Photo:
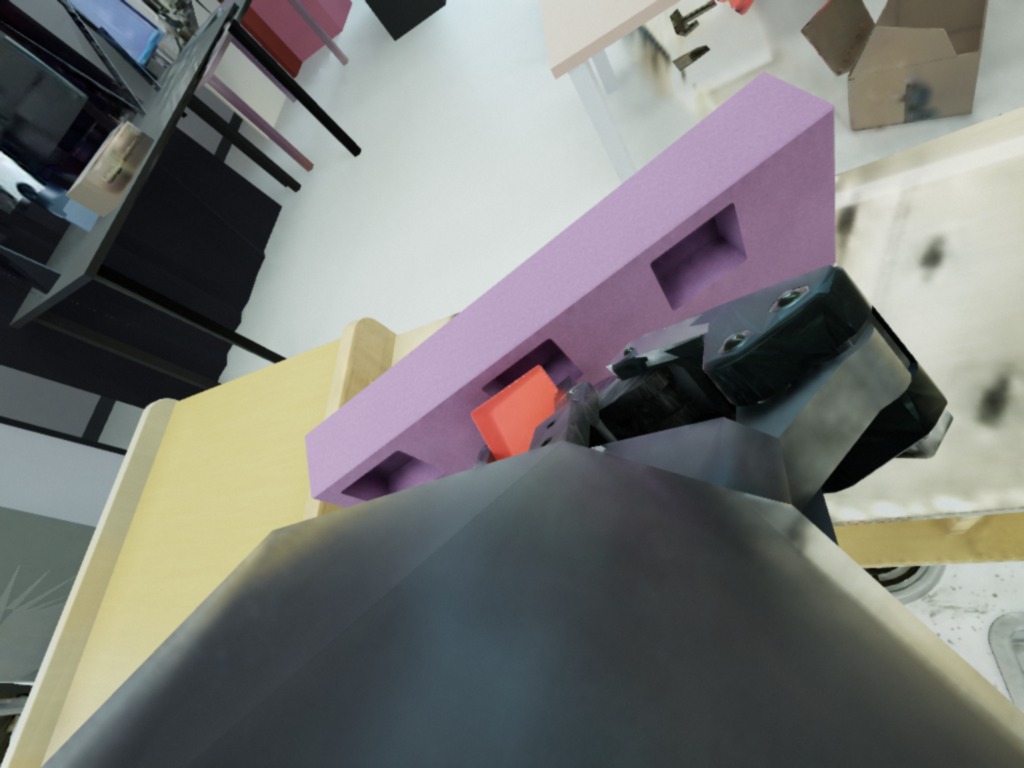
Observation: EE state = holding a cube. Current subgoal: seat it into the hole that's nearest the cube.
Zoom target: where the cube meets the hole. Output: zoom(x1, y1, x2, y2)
zoom(380, 230, 640, 490)
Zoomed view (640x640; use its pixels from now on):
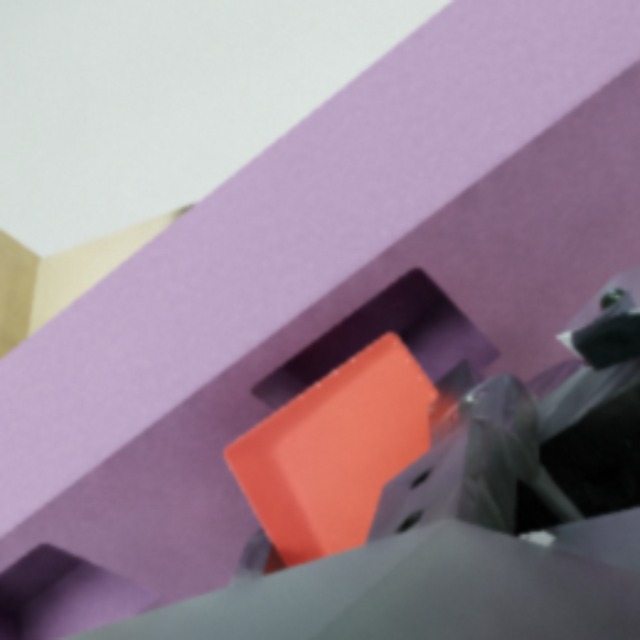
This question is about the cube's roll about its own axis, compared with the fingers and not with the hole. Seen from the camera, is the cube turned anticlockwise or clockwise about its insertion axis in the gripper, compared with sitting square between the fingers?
Clockwise
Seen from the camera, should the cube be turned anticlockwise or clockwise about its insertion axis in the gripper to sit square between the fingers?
Anticlockwise
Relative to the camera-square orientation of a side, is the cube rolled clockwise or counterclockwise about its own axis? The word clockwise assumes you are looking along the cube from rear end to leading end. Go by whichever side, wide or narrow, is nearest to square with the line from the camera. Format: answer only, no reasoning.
counterclockwise
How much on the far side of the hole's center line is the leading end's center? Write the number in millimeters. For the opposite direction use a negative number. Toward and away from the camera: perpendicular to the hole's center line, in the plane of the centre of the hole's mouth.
-4.1
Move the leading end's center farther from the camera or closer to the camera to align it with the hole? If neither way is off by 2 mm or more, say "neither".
farther
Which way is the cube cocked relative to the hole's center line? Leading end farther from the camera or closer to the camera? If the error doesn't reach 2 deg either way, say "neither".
closer
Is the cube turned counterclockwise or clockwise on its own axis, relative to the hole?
clockwise
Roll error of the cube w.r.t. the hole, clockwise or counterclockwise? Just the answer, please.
clockwise
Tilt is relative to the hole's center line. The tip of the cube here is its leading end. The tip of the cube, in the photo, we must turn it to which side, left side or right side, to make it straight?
right
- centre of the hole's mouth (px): (380, 372)
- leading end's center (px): (340, 428)
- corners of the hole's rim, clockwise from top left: (247, 390), (417, 264), (503, 355), (349, 463)
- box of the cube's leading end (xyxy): [217, 325, 448, 516]
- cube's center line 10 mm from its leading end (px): (372, 477)
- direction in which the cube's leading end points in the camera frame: [-0.45, -0.70, 0.55]
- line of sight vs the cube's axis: 59 deg
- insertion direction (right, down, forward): [-0.34, -0.71, 0.61]
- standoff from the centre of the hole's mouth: 9.0 mm
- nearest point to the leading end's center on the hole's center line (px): (402, 414)
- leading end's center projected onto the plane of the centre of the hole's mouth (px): (319, 385)
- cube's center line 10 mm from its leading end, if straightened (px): (364, 478)
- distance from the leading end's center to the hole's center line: 10.3 mm
